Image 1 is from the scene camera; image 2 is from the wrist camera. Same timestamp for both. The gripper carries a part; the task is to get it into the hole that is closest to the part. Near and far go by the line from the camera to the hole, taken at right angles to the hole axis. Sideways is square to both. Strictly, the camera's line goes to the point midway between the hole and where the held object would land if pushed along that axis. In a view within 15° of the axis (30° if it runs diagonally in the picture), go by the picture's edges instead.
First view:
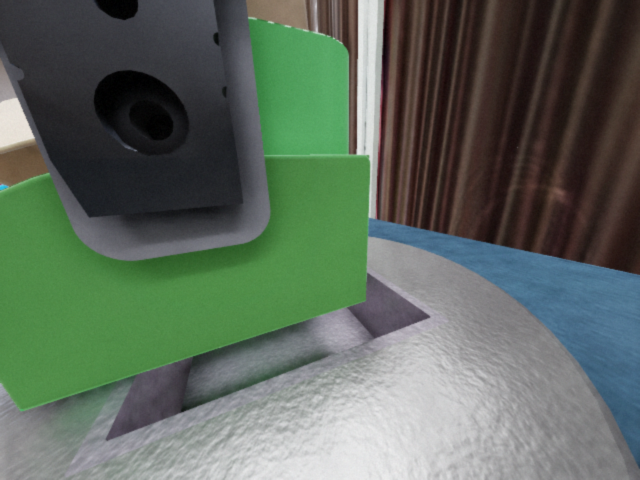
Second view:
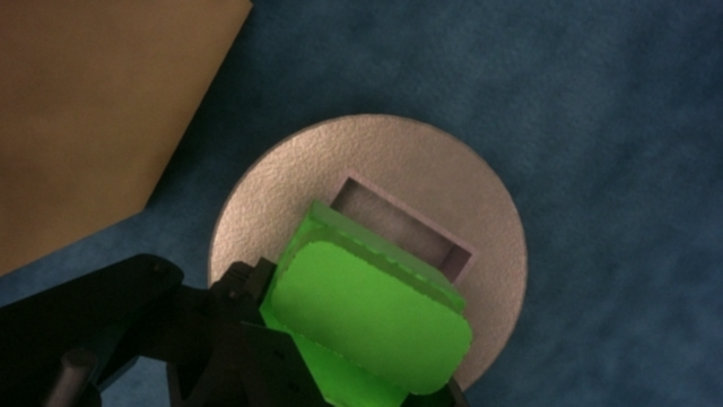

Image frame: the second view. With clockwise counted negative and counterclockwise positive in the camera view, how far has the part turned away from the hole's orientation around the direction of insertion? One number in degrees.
+2°
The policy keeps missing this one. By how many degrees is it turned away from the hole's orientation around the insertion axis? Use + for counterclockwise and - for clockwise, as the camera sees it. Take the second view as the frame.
2°
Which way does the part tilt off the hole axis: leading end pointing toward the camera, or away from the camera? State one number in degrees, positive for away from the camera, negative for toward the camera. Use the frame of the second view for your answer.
0
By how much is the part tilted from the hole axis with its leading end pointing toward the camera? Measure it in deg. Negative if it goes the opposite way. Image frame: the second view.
0
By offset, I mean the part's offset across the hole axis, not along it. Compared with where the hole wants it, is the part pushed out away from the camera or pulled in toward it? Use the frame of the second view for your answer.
Pushed out
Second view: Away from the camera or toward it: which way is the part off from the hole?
away
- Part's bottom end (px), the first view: (234, 277)
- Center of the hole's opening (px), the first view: (279, 287)
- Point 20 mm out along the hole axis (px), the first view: (272, 229)
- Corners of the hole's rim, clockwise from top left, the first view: (187, 269), (327, 244), (431, 317), (103, 442)
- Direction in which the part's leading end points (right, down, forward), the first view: [0.04, 0.95, 0.31]
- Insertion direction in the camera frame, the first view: [0.04, 0.95, 0.30]
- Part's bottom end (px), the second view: (340, 298)
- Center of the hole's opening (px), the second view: (371, 278)
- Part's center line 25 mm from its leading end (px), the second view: (343, 323)
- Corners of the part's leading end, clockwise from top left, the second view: (313, 198), (441, 271), (365, 390), (238, 325)
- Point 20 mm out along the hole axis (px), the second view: (376, 294)
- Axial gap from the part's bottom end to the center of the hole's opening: 3.4 mm
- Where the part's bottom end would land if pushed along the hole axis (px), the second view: (340, 295)
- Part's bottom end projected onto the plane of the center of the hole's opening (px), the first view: (235, 286)
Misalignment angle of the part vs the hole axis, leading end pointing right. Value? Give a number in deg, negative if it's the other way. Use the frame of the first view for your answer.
0
